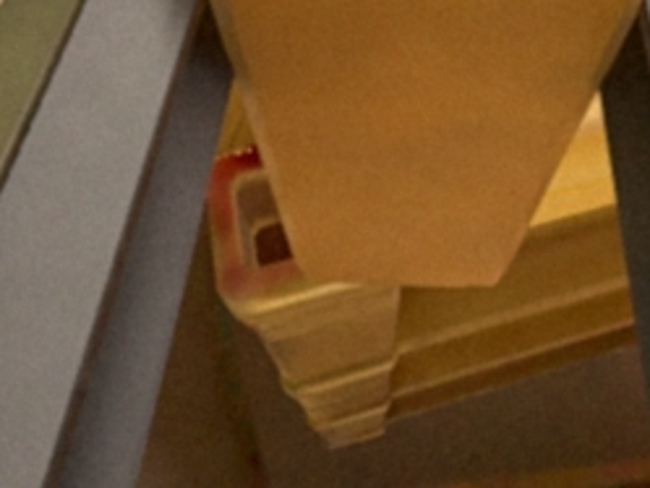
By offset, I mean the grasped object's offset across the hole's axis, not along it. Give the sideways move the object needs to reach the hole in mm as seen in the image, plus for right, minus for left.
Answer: -17 mm
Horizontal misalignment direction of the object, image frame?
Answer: right
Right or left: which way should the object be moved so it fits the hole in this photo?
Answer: left
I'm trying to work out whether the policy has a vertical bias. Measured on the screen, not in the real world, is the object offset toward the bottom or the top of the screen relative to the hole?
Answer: Bottom
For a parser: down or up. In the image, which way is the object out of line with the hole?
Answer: down
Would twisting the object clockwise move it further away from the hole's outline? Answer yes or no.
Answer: Yes
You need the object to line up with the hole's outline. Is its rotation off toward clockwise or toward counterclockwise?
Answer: It's off toward clockwise.
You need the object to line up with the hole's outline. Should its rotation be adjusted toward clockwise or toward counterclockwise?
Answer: It should be adjusted toward counterclockwise.
